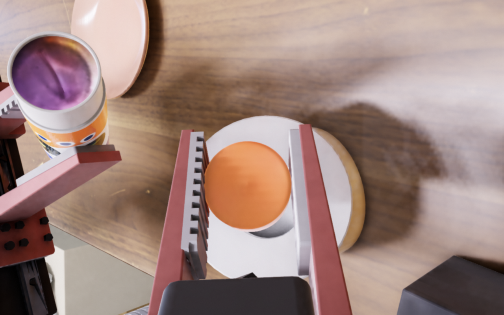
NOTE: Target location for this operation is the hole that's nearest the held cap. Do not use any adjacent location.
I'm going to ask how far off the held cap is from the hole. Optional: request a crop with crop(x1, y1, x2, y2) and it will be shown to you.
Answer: crop(150, 120, 330, 300)
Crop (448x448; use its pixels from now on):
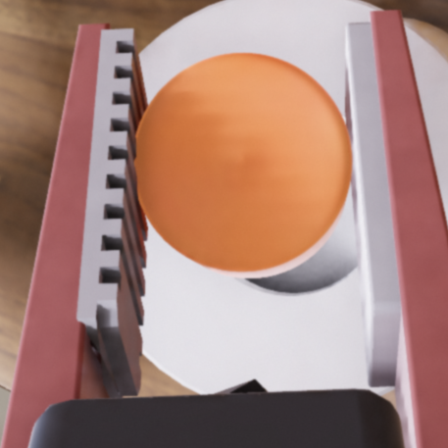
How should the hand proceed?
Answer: Tilt the held cap's back end 2 degrees down in the image, pivoting on its leading end. Move the held cap 4.5 mm right. Then guide it straight in.
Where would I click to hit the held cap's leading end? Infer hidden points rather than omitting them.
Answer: [250, 179]
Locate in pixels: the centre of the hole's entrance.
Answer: [289, 197]
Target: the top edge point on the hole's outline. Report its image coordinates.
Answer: [289, 100]
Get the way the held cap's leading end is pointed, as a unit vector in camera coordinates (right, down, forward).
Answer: [0.04, 0.17, 0.98]
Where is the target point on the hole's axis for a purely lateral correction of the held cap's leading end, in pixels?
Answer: [282, 188]
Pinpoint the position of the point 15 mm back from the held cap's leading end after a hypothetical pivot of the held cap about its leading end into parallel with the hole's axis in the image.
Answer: [241, 172]
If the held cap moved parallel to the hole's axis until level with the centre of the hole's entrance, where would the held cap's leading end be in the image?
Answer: [261, 189]
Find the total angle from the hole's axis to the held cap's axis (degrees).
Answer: 3
